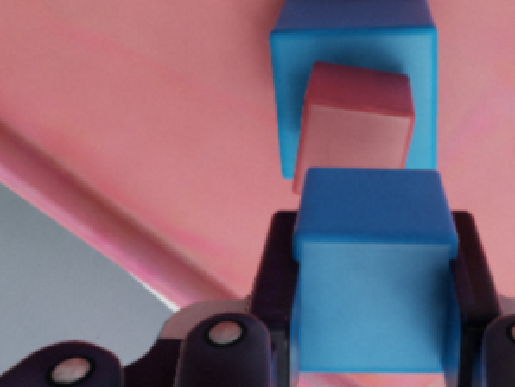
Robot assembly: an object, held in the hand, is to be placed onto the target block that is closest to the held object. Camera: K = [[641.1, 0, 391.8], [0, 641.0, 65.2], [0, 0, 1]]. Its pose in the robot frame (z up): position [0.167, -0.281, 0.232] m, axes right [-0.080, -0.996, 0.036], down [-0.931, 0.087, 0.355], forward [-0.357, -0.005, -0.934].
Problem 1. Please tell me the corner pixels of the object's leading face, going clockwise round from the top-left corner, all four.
(306, 164), (440, 167), (432, 284), (304, 282)

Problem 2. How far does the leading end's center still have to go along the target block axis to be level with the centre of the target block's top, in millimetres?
28.9 mm

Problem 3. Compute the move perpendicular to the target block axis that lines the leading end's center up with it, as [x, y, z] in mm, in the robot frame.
[2.1, 4.6, 0.0]

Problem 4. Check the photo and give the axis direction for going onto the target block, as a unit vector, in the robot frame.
[0.00, 0.00, -1.00]

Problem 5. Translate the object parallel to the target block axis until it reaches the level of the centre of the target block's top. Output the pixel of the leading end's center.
(370, 161)

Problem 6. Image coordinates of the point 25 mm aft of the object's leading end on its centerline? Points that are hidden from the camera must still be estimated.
(372, 294)

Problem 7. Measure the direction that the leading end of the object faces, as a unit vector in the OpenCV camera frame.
[-0.04, -0.27, 0.96]

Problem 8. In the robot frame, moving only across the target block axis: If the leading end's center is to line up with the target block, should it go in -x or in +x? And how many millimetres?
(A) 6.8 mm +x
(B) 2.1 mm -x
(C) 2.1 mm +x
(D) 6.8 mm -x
C

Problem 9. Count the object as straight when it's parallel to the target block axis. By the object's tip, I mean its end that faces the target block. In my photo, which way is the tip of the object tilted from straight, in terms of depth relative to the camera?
Away from the camera

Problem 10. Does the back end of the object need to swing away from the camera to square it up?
Yes

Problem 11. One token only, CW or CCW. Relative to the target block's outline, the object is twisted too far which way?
CCW

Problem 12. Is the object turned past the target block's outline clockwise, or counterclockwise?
counterclockwise

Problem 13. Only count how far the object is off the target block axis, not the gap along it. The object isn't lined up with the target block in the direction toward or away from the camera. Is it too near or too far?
Too far

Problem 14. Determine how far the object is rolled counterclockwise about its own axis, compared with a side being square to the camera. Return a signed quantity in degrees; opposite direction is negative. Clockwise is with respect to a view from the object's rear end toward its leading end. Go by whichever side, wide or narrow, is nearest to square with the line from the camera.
-3

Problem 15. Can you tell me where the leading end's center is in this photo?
(371, 226)

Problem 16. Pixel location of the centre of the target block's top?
(352, 156)

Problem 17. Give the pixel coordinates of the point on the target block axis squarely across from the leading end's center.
(349, 220)

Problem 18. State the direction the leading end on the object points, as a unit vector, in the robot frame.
[-0.09, 0.02, -1.00]

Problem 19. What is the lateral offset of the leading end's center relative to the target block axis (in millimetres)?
5.0 mm
